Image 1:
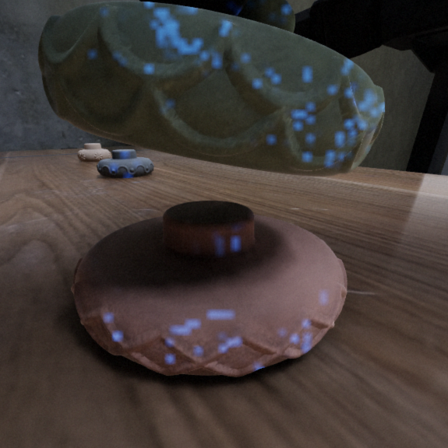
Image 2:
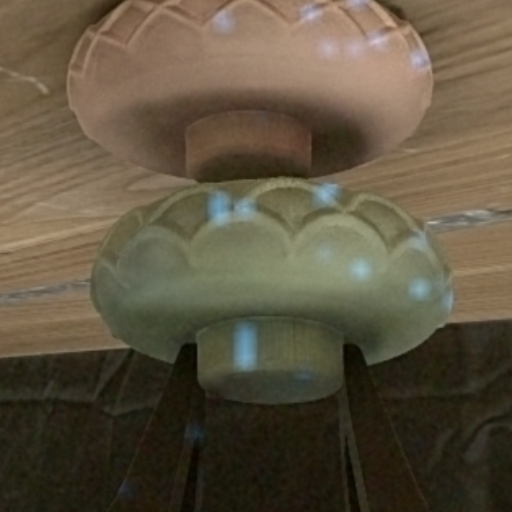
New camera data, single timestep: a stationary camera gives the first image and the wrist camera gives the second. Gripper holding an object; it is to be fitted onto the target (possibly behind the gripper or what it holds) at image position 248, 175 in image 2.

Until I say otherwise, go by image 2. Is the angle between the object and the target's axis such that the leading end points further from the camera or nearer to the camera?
Further
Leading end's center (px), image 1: (208, 148)
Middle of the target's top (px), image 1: (208, 210)
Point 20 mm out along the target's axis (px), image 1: (206, 130)
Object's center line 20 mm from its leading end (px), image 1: (225, 45)
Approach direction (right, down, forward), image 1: [0.01, 0.89, 0.45]
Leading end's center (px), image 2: (268, 251)
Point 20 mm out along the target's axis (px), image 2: (248, 271)
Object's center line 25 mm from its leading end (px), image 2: (269, 380)
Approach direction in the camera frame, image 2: [0.01, -0.93, 0.38]
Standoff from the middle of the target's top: 16.1 mm
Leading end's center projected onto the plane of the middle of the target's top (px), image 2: (267, 174)
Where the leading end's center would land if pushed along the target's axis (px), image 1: (209, 214)
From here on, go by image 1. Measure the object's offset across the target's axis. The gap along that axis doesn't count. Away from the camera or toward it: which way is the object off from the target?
toward
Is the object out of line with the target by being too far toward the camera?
Yes
